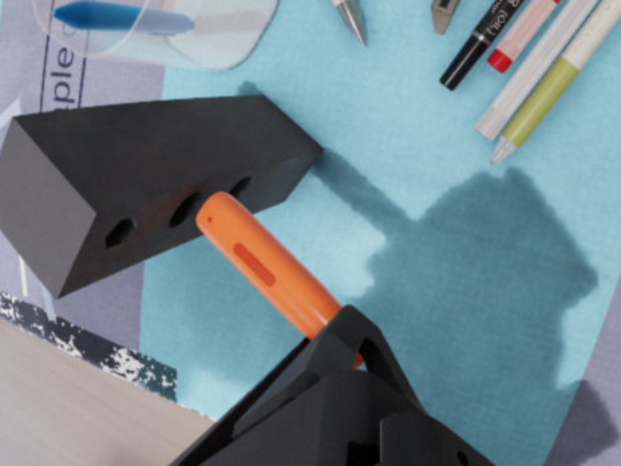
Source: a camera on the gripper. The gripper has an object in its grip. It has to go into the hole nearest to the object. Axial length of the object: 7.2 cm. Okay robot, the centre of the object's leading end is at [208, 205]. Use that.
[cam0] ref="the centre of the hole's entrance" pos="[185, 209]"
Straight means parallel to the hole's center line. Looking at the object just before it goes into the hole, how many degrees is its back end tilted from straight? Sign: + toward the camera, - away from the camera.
+4.6°
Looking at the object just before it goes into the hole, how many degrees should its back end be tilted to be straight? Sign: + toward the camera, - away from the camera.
-4.6°
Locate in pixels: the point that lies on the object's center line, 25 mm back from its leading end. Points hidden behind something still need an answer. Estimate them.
[259, 256]
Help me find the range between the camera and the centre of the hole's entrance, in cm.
18.9 cm
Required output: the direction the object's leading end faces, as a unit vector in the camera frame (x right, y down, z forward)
[-0.70, -0.69, 0.18]
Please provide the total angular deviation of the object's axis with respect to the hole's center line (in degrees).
4.6
